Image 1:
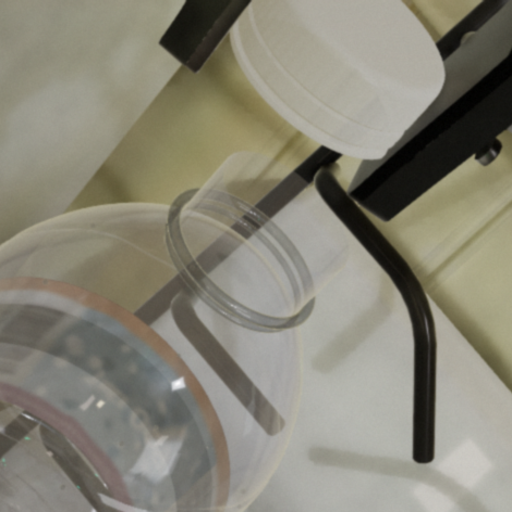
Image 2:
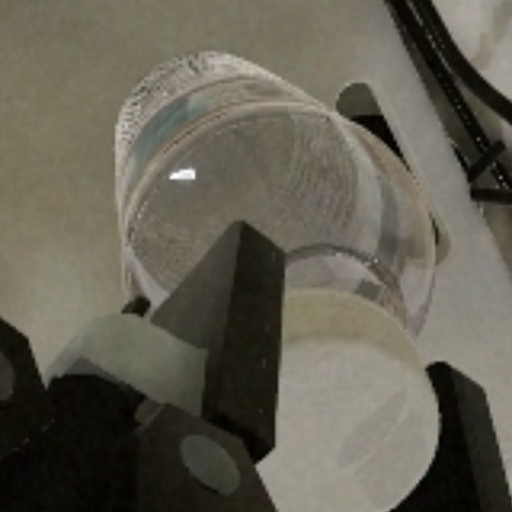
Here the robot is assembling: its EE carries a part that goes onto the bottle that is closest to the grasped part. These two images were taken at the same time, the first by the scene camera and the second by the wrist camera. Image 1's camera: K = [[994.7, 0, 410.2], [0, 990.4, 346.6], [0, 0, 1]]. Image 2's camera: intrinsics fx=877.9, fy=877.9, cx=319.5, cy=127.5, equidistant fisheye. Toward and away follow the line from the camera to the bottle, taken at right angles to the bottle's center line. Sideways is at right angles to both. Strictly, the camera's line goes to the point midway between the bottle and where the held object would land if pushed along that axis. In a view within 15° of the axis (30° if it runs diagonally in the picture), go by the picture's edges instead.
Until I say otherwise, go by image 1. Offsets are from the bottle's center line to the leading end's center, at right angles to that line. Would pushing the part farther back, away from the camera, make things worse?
No
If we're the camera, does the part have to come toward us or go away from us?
away from us
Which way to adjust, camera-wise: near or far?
Far.
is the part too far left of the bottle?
yes
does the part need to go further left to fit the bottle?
no
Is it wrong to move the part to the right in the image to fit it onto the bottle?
No
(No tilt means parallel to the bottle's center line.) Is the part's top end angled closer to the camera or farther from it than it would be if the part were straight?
It's angled closer to the camera.
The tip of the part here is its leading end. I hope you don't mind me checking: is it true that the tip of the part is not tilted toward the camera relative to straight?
Yes
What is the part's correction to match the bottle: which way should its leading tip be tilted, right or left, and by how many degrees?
Left, 3 degrees
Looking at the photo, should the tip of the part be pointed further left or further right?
It should be pointed further left.
